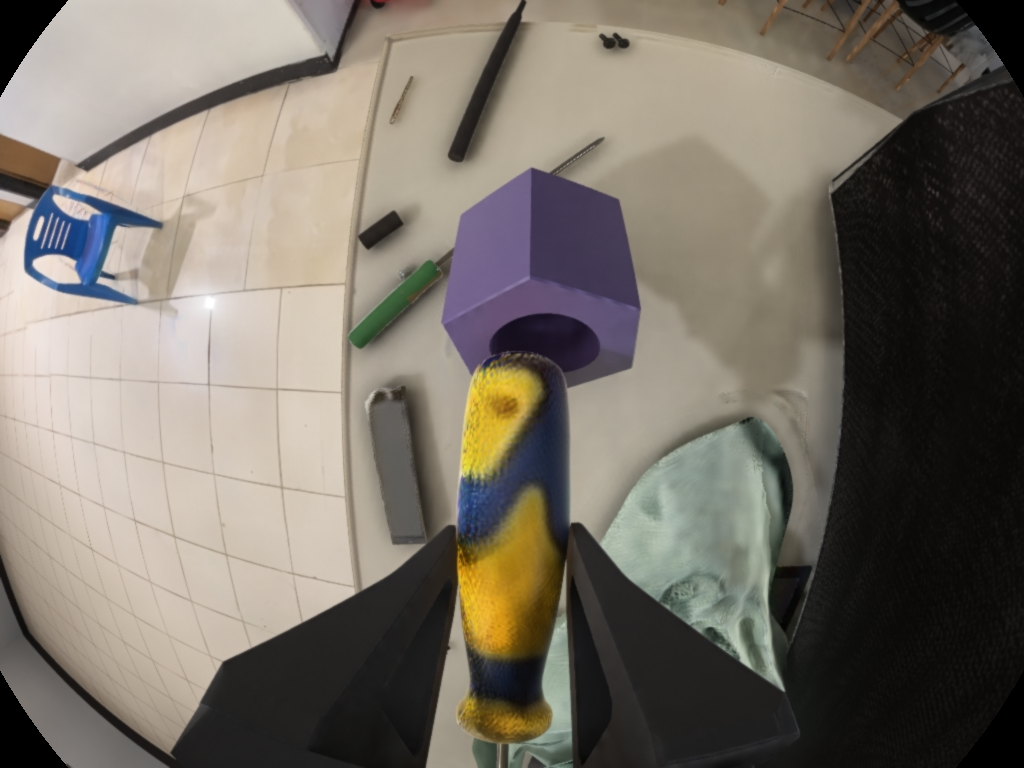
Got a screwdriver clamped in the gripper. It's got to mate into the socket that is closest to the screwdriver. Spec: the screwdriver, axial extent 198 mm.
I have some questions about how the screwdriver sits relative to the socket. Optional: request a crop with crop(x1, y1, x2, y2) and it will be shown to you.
crop(270, 248, 790, 768)
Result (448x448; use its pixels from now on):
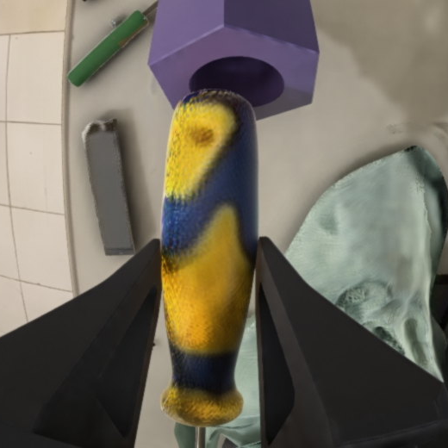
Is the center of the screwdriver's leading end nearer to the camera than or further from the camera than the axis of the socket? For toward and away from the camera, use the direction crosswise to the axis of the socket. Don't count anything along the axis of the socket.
Further
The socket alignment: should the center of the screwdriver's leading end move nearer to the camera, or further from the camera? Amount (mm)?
Nearer, 4.0 mm
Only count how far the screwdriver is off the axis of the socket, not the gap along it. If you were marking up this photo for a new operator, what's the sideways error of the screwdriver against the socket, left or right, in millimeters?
Left, 7.5 mm
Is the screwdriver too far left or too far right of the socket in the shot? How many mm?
Left, 7.5 mm
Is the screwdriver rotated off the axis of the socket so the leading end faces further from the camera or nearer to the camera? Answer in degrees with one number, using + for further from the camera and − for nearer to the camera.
-7
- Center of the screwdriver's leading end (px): x=215, y=98
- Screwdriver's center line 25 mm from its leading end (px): x=212, y=169
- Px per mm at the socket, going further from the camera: 1.6
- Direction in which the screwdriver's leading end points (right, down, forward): [0.04, -0.94, 0.34]
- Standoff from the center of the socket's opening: 2.7 mm
